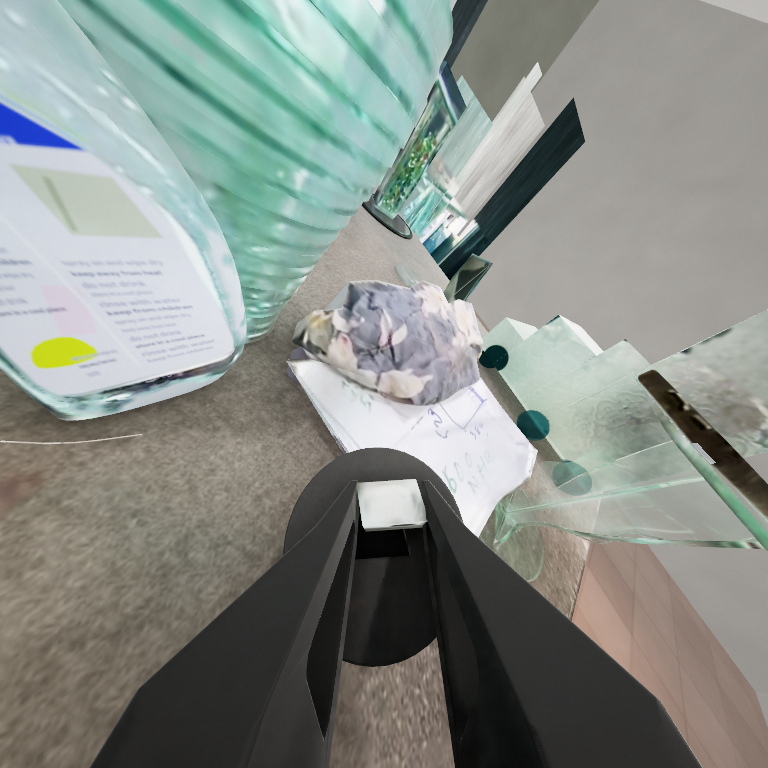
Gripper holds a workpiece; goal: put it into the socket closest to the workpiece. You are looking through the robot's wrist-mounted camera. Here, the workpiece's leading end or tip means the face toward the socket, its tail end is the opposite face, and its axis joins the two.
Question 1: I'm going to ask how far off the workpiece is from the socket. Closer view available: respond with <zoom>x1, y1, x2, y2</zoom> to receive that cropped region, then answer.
<zoom>310, 450, 470, 610</zoom>
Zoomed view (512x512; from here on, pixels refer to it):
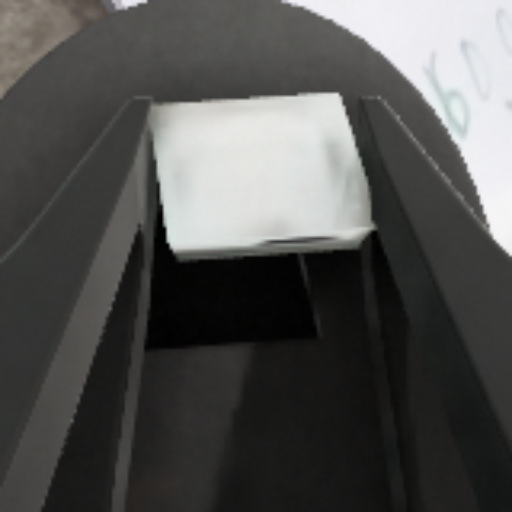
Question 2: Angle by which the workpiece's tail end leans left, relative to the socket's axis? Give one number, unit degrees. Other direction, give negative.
-1
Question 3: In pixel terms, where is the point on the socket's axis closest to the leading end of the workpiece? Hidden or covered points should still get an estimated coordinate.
(206, 266)
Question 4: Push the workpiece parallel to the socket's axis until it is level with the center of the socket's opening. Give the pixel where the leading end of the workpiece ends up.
(258, 192)
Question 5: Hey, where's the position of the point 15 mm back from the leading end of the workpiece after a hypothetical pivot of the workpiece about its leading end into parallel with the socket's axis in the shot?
(256, 169)
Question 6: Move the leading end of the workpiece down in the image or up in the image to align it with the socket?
Down
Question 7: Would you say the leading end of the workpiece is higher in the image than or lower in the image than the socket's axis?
Higher
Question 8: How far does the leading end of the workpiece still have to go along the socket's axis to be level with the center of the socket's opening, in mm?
Unclear when looking along the axis: probably 0 to 3 mm. A look from the side would help.
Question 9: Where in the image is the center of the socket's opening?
(206, 267)
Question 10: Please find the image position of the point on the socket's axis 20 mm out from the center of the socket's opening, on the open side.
(195, 249)
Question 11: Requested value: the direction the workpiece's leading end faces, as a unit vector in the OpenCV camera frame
[0.01, 0.60, 0.80]
